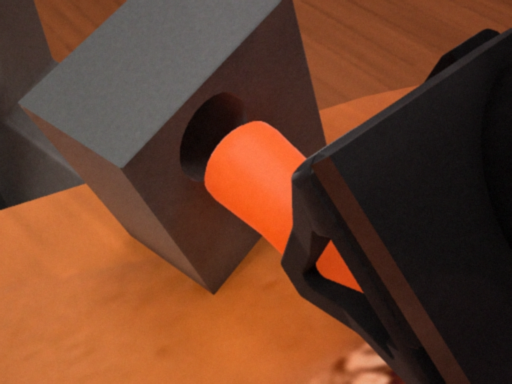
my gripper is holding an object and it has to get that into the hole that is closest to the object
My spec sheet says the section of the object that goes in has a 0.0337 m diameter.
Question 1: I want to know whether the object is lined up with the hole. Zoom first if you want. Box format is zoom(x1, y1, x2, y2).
zoom(130, 50, 350, 270)
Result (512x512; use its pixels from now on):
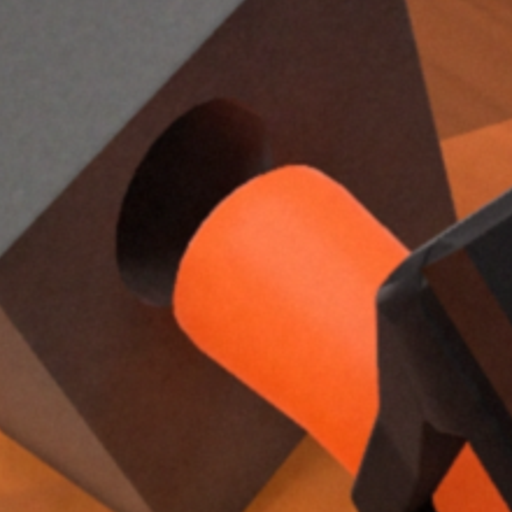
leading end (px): [243, 244]
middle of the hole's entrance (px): [197, 204]
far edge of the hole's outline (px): [252, 234]
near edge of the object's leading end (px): [196, 221]
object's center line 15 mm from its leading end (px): [307, 299]
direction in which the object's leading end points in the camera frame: [-0.68, -0.60, 0.42]
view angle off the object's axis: 61.3 degrees
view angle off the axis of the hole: 54.0 degrees
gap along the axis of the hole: 4.1 mm
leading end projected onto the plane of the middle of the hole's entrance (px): [224, 234]
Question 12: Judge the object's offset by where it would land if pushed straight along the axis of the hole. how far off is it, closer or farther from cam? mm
farther, 10.2 mm
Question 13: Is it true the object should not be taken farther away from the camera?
Yes
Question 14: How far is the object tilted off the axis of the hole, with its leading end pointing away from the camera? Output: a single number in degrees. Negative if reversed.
-4.3
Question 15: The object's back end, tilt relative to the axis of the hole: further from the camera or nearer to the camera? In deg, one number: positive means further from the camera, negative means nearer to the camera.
4.3
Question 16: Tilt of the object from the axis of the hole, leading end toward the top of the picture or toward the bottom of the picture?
up
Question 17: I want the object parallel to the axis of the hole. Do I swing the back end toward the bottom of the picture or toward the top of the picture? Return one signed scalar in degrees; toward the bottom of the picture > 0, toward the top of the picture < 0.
-11.0
